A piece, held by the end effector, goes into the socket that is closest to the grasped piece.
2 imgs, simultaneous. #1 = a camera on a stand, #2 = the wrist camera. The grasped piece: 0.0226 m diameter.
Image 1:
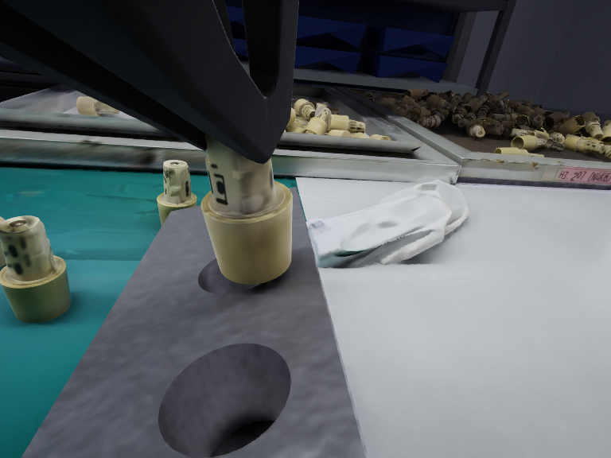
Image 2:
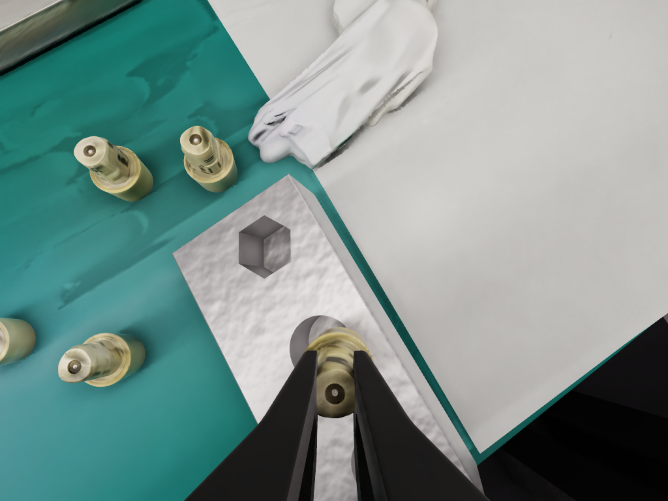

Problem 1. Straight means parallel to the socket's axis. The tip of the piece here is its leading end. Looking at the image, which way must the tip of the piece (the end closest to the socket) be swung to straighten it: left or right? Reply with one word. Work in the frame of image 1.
right

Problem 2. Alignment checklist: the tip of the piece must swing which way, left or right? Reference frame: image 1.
right

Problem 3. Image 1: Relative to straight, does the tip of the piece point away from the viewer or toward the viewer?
away

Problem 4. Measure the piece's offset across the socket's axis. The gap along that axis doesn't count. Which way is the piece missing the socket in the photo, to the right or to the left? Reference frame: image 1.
It's missing it to the right.

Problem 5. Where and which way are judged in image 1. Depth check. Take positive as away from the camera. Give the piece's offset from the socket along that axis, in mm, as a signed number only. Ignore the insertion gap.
-5.8
